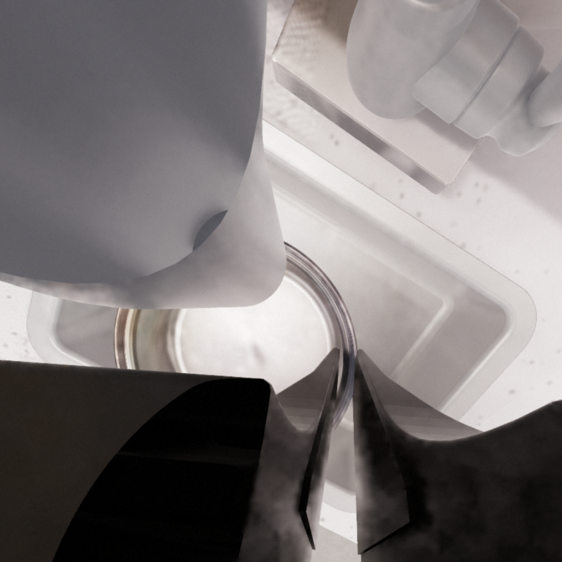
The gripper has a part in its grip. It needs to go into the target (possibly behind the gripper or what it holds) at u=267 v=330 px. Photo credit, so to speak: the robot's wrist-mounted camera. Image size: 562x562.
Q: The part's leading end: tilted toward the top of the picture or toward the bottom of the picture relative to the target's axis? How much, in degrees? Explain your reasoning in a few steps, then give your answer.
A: Leading end at [252, 348]
30 mm back along its center line: [232, 361]
If it were straight, that would be at [235, 371]
The difference has a component of 9.9 px toward the top of the picture
At about 2.34 px/mm, that's 9.9 / 2.34 = 4.2 mm
Its tail end leans asin(4.2 / 30) = 8° that way, so its leading end points toward the bottom of the picture
Final answer: down, 8 degrees
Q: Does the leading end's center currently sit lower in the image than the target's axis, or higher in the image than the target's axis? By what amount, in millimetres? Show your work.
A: Leading end at [252, 348], target at [267, 330]
Gap along the axis ≈ 34.7 mm
Pushed straight in, it lands at [266, 329]
Its miss has a component of 1.0 px toward the top of the picture
Scale that way ≈ 1.66 px/mm
Offset = 1.0 / 1.66 = 0.6 mm
Final answer: higher, 0.6 mm
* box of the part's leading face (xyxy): [172, 260, 336, 426]
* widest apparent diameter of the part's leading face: 170 px
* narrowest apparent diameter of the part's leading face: 160 px
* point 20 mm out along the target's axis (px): [259, 340]
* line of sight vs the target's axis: 19 degrees
